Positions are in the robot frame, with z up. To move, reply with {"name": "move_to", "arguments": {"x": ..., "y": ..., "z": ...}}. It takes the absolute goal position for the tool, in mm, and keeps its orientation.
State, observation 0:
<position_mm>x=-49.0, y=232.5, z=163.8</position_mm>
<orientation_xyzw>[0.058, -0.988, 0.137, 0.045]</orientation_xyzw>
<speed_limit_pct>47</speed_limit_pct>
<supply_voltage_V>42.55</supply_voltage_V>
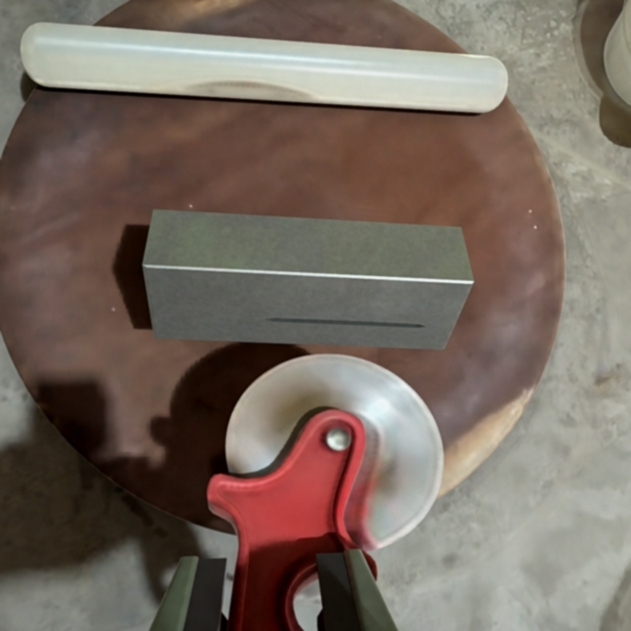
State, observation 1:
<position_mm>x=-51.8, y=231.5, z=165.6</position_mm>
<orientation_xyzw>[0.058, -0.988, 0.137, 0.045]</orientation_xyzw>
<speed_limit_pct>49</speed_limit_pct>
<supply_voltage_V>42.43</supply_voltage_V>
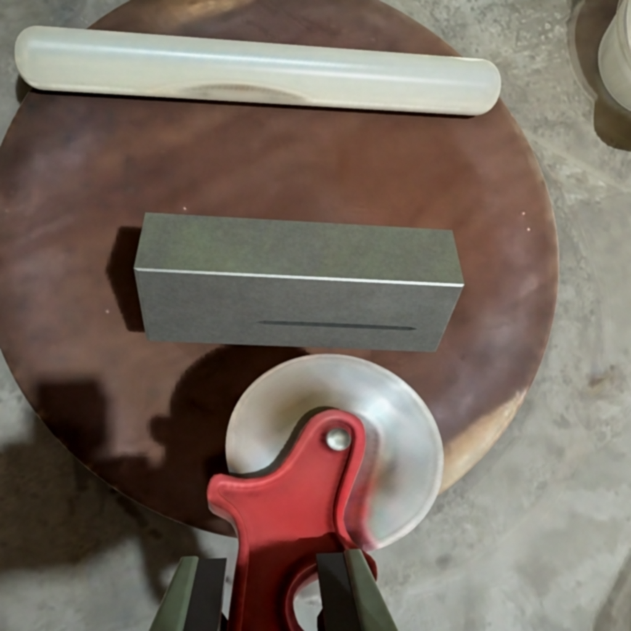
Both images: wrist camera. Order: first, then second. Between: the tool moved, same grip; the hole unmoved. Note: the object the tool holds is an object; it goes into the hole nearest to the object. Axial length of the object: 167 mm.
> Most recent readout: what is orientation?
[0.058, -0.988, 0.137, 0.045]
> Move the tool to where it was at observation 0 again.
{"name": "move_to", "arguments": {"x": -49.0, "y": 232.5, "z": 163.8}}
